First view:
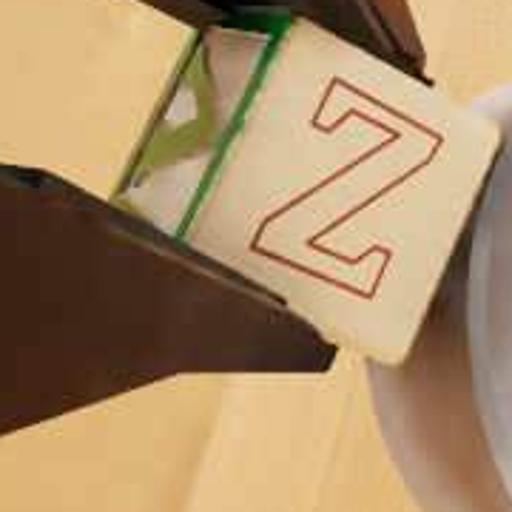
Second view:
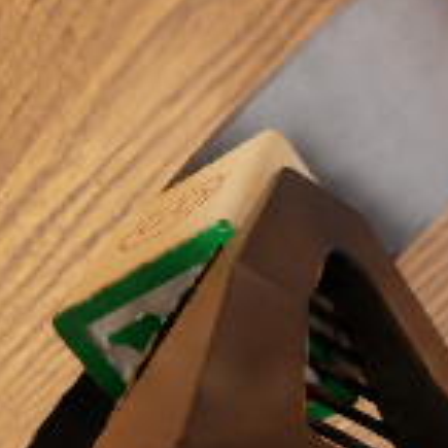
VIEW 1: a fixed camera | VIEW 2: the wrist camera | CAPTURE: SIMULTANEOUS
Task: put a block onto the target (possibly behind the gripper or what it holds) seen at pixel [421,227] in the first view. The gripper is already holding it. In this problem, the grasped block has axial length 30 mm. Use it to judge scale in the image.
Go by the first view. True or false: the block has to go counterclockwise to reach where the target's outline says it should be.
True.
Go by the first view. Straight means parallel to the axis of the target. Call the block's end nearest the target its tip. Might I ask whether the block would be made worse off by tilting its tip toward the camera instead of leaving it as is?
No
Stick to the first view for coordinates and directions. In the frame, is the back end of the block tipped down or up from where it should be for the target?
up
